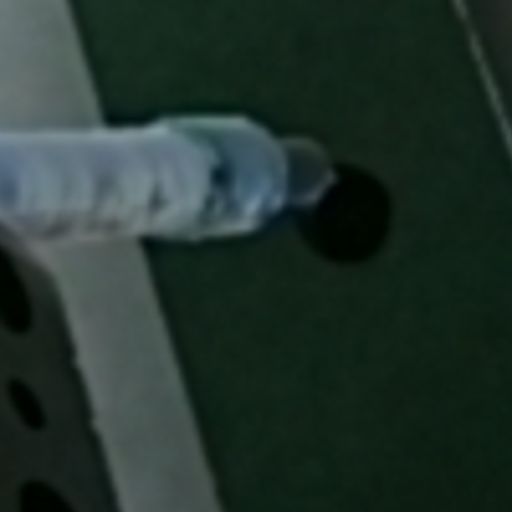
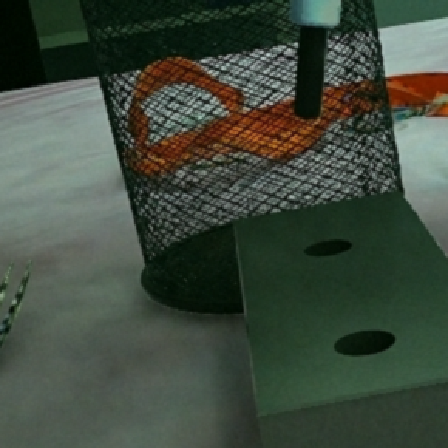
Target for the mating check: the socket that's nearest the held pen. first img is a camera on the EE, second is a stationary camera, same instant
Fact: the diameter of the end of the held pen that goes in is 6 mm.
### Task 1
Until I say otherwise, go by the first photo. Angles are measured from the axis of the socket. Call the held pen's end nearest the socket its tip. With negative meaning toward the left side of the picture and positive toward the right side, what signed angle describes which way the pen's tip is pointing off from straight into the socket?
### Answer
+12.6°

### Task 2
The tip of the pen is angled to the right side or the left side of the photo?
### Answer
It is angled to the right side.

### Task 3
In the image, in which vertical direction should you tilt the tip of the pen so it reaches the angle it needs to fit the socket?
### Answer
Down

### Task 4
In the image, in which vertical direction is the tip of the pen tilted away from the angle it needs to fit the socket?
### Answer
Up

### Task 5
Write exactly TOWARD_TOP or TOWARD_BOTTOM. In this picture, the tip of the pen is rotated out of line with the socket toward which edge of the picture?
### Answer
TOWARD_TOP

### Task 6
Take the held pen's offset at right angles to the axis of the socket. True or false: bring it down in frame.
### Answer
True

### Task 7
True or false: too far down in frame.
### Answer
False
